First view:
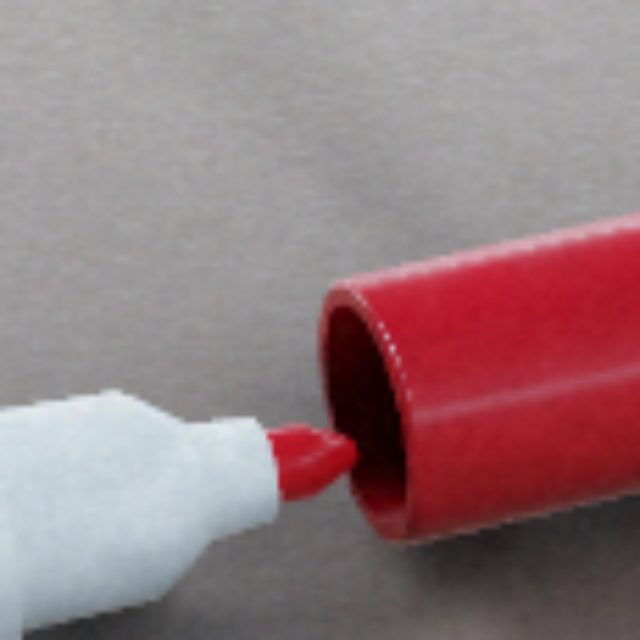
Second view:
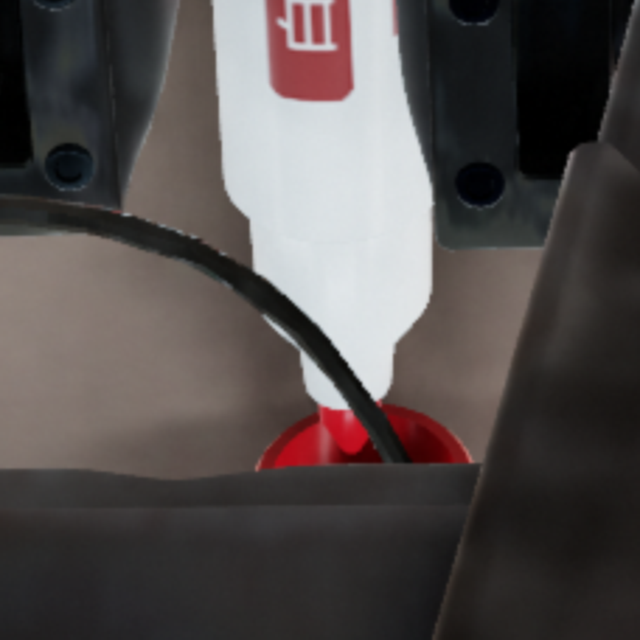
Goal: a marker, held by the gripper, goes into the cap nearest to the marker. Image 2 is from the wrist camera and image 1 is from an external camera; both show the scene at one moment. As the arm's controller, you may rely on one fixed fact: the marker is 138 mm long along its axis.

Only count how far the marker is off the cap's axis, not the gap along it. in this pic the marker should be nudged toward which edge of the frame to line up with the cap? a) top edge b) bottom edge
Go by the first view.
a
